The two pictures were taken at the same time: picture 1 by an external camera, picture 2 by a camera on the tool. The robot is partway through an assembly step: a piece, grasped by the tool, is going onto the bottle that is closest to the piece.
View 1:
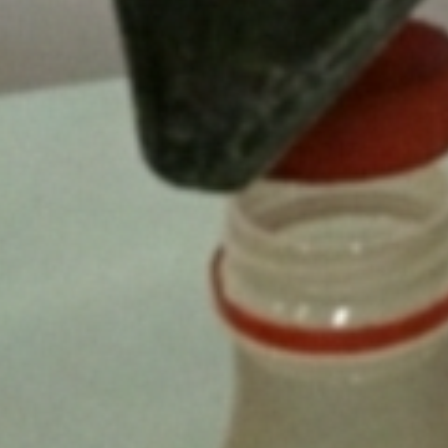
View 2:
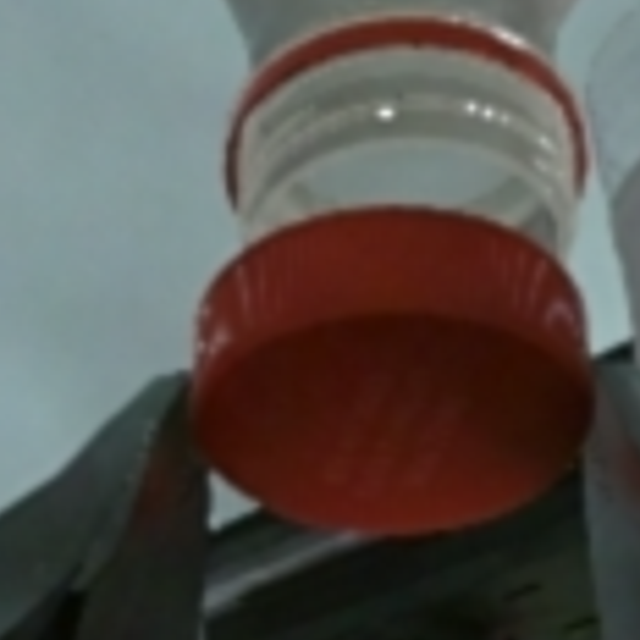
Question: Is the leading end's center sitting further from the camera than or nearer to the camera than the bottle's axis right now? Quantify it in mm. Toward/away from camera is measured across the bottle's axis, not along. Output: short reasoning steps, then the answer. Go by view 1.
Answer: View 1: leading end at (334,122), bottle at (346,188)
View 2: leading end at (391,339), bottle at (409,253)
Let g be the gap along the axis, d the offset away from view 1's camera, and s the offset to the right in view 1
s ≈ -1.4 mm
In view 1 it looks 9.7 mm out along the axis: 0.89 g + 0.46 d = 9.7
In view 2 it looks -2.1 mm across the axis (right is positive): -0.96 d - 0.3 s = -2.1
Solving: g = 9.5 mm, d = 2.6 mm
Answer: further, 2.6 mm
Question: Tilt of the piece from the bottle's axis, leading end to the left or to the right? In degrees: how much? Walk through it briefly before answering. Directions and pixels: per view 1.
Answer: Leading end at (334,122)
10 mm back along its center line: (333,59)
If it were straight, that would be at (332,59)
The difference has a component of 1.0 px to the right
At about 7.05 px/mm, that's 1.0 / 7.05 = 0.1 mm
Its tail end leans asin(0.1 / 10) = 1° that way, so its leading end points to the left
Answer: left, 1°
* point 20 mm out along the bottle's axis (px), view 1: (342,62)
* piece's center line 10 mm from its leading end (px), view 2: (393,420)
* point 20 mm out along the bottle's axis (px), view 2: (414,412)
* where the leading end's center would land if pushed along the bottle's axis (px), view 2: (389,267)
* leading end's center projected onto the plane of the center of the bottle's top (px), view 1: (336,181)
